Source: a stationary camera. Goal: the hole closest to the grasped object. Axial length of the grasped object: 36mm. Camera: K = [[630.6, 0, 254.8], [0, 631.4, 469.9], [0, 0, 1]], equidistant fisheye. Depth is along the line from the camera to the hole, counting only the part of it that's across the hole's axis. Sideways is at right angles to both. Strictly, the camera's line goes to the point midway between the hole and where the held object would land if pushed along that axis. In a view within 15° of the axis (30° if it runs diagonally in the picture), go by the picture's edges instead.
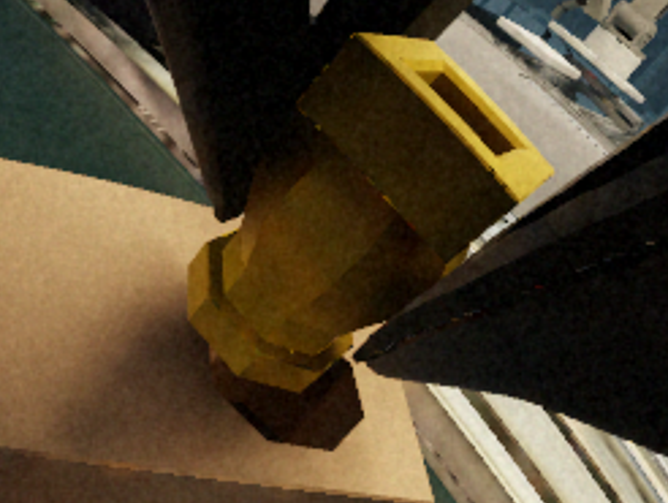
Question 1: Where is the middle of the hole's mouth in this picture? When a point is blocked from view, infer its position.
(288, 374)

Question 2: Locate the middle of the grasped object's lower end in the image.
(261, 316)

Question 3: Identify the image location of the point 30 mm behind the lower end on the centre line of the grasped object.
(428, 146)

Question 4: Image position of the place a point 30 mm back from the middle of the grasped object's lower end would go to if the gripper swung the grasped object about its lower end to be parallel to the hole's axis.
(399, 119)

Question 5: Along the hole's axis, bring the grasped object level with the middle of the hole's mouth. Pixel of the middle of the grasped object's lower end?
(238, 351)

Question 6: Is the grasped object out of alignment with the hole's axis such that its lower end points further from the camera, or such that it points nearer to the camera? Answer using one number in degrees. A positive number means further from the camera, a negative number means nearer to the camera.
1.4

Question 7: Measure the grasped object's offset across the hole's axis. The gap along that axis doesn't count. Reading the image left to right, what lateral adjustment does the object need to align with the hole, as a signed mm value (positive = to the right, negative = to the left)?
+7 mm

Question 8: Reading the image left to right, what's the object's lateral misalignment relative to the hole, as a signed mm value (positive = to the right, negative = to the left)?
-7 mm

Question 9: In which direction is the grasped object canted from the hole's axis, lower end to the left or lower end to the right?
Left
